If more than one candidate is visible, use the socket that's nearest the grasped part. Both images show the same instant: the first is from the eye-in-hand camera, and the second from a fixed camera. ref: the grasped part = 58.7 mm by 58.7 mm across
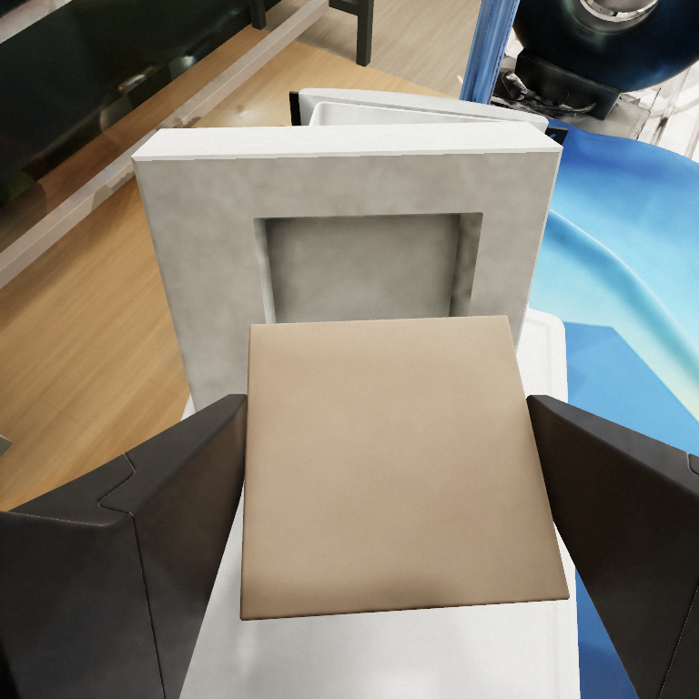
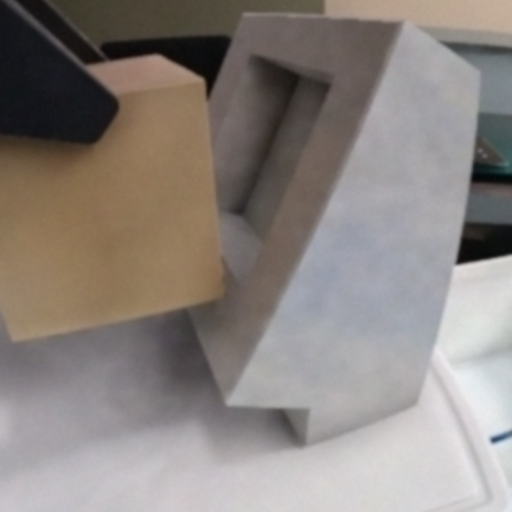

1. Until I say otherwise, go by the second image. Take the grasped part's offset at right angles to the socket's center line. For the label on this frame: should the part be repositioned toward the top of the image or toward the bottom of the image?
Top
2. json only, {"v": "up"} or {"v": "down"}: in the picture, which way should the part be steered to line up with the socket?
{"v": "up"}
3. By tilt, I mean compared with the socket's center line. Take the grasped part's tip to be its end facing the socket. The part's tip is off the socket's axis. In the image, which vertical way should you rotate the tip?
Down
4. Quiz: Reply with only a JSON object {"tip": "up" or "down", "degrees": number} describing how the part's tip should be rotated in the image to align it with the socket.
{"tip": "down", "degrees": 27}
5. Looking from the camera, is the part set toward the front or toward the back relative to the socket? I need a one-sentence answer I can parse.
It is set toward the back.
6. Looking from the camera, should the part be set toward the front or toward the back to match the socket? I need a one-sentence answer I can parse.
It should be set toward the front.
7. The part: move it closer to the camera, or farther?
Closer
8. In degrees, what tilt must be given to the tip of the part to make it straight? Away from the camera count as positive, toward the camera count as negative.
+5°
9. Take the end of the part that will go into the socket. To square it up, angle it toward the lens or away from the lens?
Away from the lens
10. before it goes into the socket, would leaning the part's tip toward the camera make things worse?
yes
